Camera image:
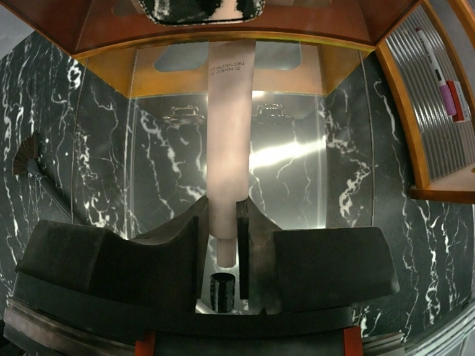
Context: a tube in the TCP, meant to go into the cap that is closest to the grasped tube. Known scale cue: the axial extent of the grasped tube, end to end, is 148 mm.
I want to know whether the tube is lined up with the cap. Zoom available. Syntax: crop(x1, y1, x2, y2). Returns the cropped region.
crop(180, 190, 280, 290)
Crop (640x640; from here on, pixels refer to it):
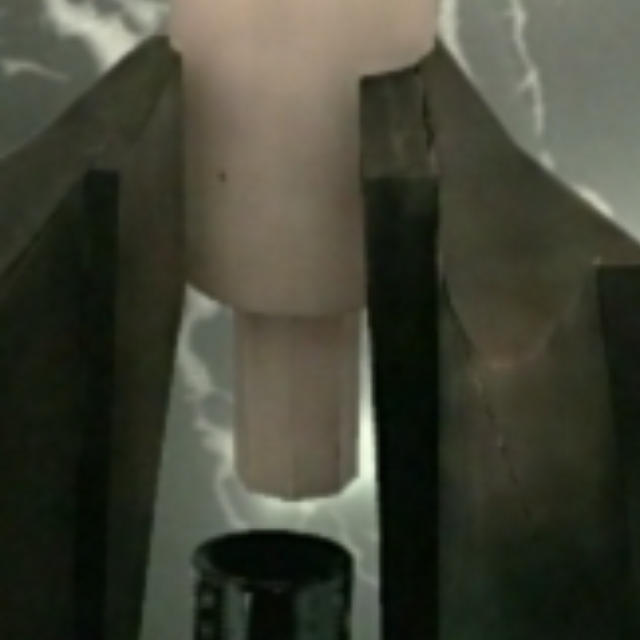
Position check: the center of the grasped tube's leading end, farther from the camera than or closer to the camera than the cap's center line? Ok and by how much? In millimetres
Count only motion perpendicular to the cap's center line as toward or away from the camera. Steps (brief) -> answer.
Leading end at [296, 473], cap at [273, 556]
Gap along the axis ≈ 8.9 mm
Pushed straight in, it lands at [294, 550]
Its miss has a component of 6.9 px farther from the camera
Scale that way ≈ 3.39 px/mm
Offset = 6.9 / 3.39 = 2.0 mm
So: 2.0 mm farther
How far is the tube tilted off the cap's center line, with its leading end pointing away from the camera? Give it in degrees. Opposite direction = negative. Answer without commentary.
+9
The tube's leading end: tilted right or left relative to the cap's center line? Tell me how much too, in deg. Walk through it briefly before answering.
Leading end at [296, 473]
30 mm back along its center line: [298, 208]
If it were straight, that would be at [303, 198]
The difference has a component of 4.5 px left
At about 9.84 px/mm, that's 4.5 / 9.84 = 0.5 mm
Its rear end leans asin(0.5 / 30) = 1° that way, so its leading end points right
So: 1° right
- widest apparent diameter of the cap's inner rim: 136 px
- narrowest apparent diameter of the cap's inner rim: 50 px
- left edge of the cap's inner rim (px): [204, 553]
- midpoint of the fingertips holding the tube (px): [302, 3]
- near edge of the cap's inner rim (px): [272, 582]
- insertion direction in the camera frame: [-0.03, 1.00, -0.04]
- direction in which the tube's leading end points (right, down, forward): [-0.02, 0.99, 0.11]
